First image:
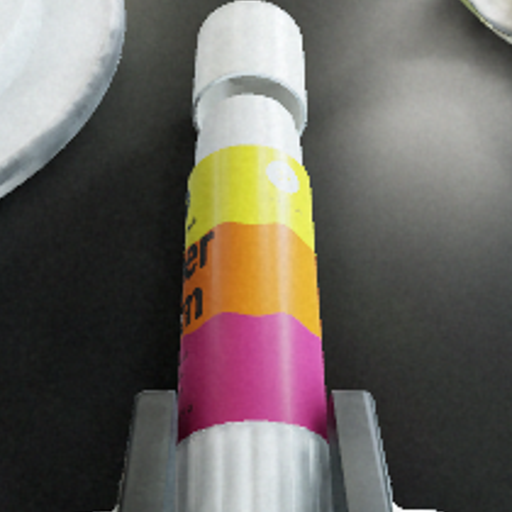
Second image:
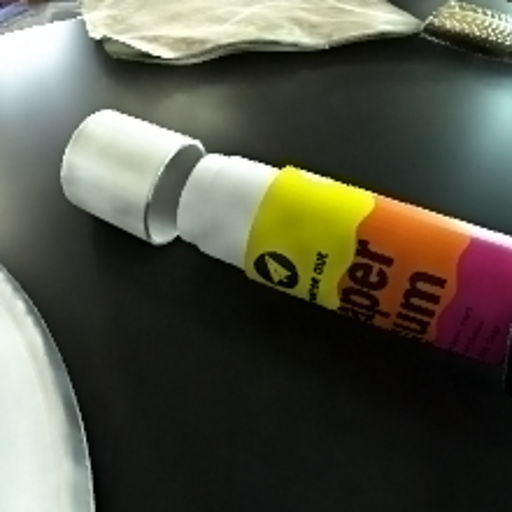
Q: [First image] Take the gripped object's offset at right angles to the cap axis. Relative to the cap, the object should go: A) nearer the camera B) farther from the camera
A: B

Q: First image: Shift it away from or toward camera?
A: Away

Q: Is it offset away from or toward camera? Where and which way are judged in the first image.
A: Toward
